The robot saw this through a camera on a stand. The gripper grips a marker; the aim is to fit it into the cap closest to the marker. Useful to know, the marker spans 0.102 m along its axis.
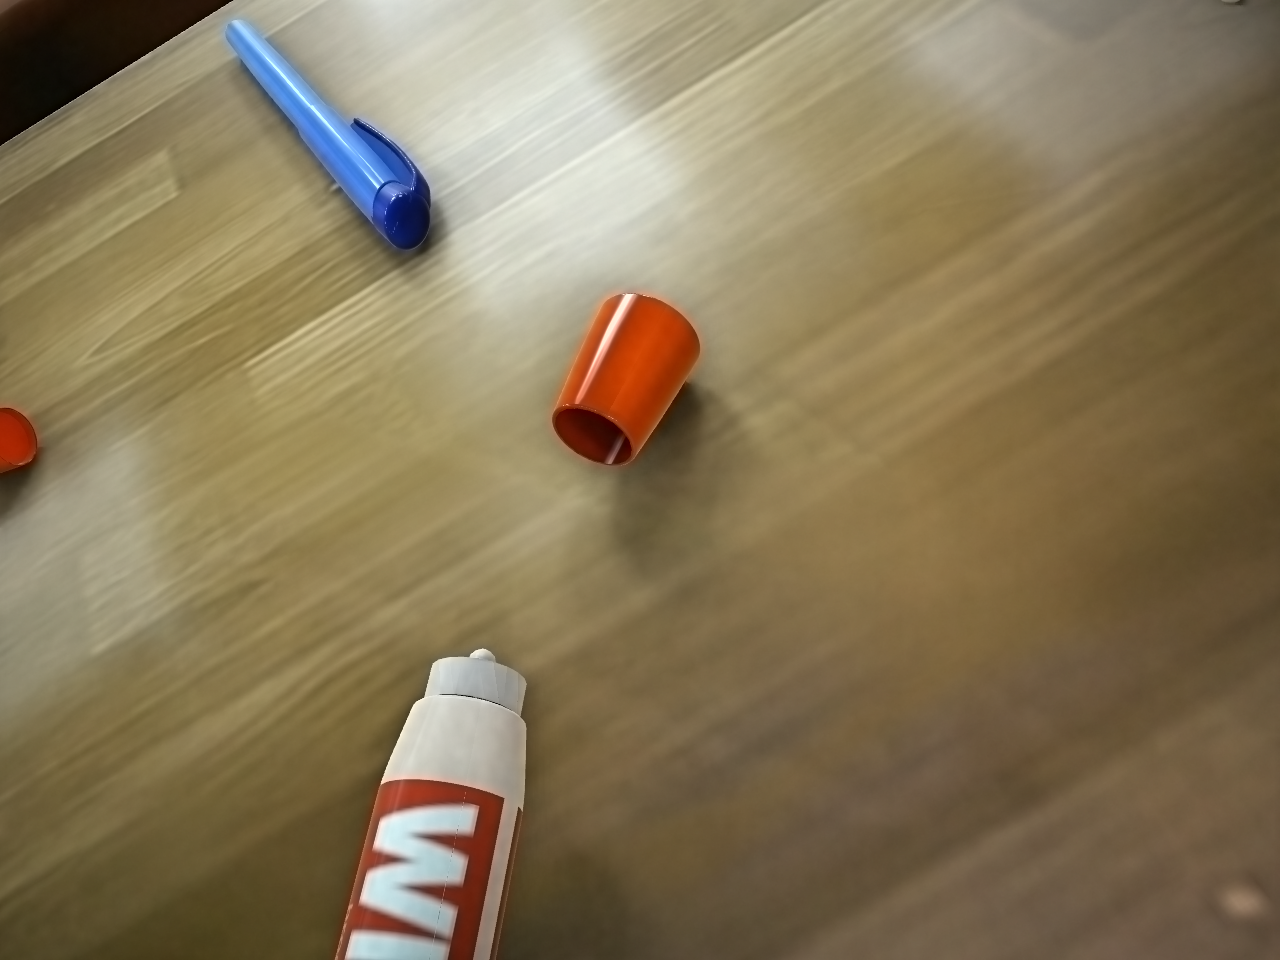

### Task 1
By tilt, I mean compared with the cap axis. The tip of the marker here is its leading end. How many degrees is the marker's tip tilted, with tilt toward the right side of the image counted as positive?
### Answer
-15°

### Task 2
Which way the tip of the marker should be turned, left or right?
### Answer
It should be turned to the right.

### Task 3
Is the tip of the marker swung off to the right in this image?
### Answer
No.

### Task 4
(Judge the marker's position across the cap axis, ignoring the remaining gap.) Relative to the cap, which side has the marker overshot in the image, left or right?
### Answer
Right

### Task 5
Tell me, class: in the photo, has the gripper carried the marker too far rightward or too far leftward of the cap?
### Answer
It has carried it too far rightward.

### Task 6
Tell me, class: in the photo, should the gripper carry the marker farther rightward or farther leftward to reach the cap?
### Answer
It should carry it farther leftward.

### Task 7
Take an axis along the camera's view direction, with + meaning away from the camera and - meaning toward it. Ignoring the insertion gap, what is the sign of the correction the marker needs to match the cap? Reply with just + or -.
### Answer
+

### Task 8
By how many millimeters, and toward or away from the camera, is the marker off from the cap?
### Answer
4.3 mm toward the camera.
